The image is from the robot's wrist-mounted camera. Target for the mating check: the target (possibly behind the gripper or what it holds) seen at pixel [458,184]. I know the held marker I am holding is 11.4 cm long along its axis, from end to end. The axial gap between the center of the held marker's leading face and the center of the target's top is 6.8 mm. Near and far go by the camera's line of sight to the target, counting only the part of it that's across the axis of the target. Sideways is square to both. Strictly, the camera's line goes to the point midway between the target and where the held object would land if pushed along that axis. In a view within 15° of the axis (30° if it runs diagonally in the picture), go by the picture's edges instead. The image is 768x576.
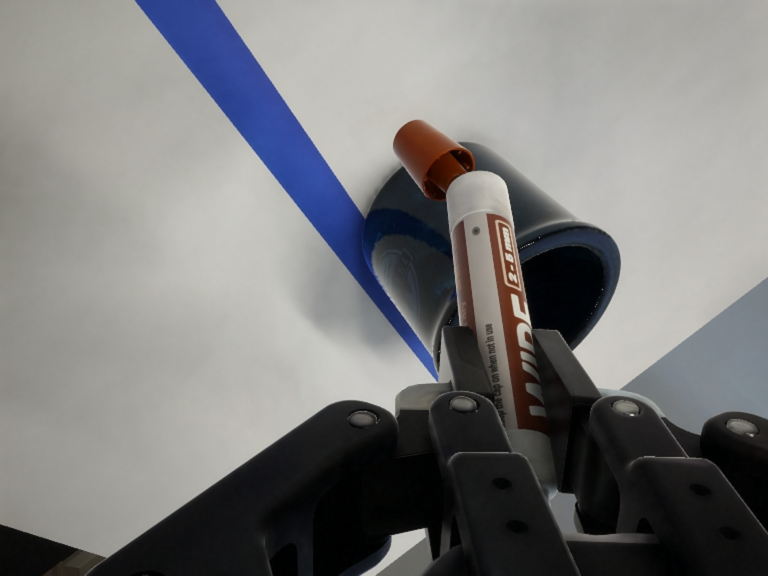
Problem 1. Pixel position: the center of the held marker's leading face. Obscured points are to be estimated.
(476,193)
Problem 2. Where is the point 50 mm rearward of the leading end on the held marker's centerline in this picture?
(495,332)
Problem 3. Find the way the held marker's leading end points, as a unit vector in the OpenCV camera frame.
[-0.01, -0.77, 0.63]
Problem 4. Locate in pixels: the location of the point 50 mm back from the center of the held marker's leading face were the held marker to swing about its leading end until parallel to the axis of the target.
(587,298)
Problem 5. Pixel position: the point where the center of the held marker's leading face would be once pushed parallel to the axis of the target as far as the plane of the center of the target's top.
(464,181)
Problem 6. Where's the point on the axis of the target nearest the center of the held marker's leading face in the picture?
(471,196)
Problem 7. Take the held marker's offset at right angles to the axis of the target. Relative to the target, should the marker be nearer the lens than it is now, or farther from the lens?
Nearer
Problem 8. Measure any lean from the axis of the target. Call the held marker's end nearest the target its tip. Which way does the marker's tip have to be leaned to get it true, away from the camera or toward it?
Toward
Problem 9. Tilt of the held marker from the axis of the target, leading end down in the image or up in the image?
up
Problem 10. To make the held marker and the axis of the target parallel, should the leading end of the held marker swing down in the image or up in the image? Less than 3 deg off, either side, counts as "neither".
down
